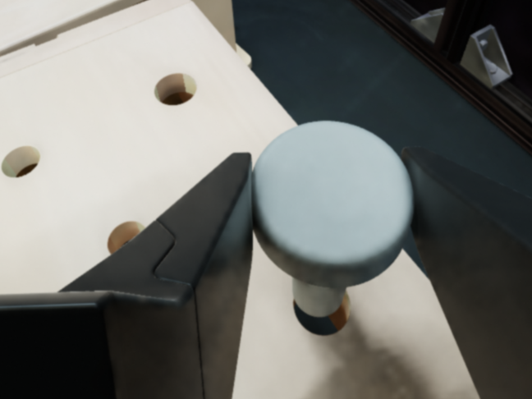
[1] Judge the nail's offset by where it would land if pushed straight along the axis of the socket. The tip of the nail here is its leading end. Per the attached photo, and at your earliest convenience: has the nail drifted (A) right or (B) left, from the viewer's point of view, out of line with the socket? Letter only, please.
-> B
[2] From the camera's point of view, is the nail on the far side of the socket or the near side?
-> The far side
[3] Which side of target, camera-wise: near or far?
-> Far.
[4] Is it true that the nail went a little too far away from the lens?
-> Yes
